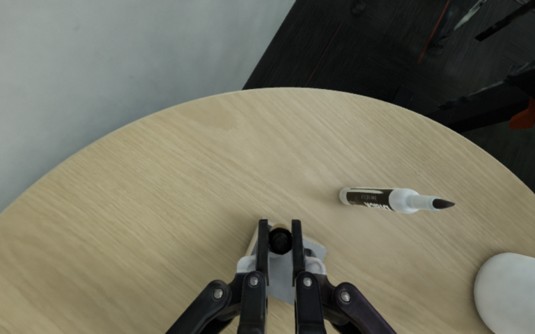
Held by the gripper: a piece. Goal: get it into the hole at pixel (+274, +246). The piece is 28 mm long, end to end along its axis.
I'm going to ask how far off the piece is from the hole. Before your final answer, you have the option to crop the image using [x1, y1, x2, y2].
[240, 170, 340, 270]
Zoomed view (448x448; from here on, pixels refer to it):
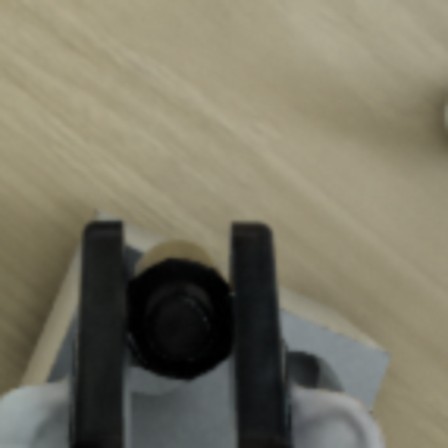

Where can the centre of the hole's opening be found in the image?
(152, 342)

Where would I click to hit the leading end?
(177, 286)

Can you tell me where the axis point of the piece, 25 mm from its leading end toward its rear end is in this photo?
(179, 323)

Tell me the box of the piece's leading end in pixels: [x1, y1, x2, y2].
[131, 239, 223, 333]

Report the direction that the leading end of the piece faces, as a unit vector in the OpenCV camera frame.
[0.04, 0.09, 0.99]

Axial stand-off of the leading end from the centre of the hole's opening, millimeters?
14.6 mm

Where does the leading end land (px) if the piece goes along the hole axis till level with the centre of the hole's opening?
(166, 270)

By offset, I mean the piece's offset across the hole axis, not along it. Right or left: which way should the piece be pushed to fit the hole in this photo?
It should be pushed to the left.

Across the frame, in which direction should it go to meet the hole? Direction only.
left

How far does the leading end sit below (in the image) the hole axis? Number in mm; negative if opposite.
-13.4

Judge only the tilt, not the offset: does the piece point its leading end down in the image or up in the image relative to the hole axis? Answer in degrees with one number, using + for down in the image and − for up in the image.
-1

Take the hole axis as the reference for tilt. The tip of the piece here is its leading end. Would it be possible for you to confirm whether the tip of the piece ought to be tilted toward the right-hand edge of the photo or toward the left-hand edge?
It ought to be tilted toward the left-hand edge.
